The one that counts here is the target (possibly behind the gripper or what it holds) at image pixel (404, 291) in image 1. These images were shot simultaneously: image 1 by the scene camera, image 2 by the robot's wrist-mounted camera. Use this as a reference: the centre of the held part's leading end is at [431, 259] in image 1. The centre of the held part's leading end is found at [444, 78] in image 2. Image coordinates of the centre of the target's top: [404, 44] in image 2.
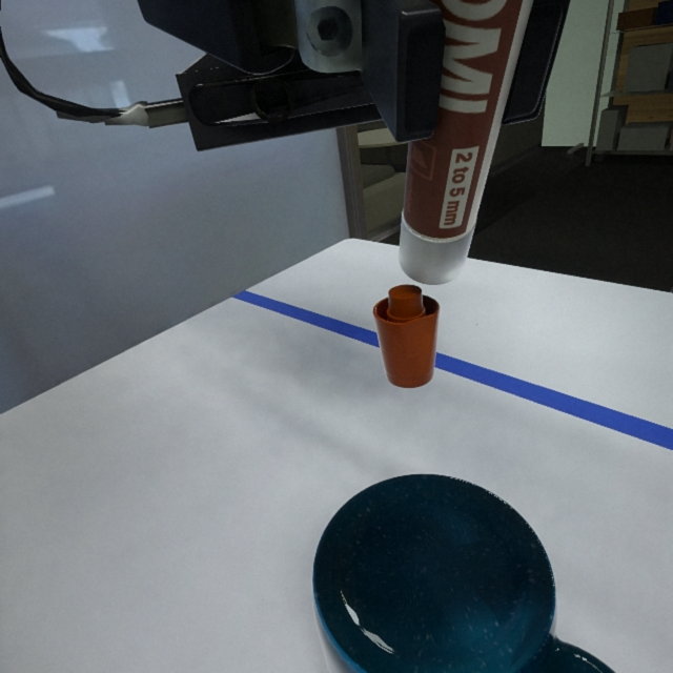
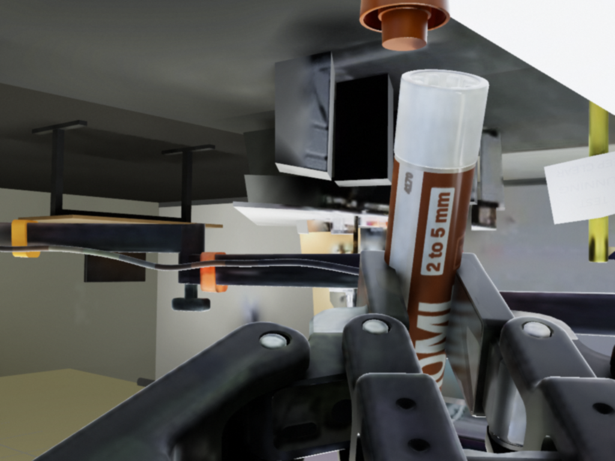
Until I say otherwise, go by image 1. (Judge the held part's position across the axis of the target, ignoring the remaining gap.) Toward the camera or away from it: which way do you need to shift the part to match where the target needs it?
Toward
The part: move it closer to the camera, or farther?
Closer
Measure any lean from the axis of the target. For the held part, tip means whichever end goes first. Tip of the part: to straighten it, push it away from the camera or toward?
Toward
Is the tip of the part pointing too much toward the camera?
No
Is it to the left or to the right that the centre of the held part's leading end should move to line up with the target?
left
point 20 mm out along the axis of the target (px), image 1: [401, 220]
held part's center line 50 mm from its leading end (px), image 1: [462, 75]
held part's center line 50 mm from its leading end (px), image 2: [418, 290]
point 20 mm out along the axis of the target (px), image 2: [403, 140]
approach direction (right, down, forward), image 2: [0.01, -1.00, 0.04]
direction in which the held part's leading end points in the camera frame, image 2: [0.04, -0.90, -0.43]
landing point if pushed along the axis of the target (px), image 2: [445, 43]
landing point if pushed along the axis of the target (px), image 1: [432, 284]
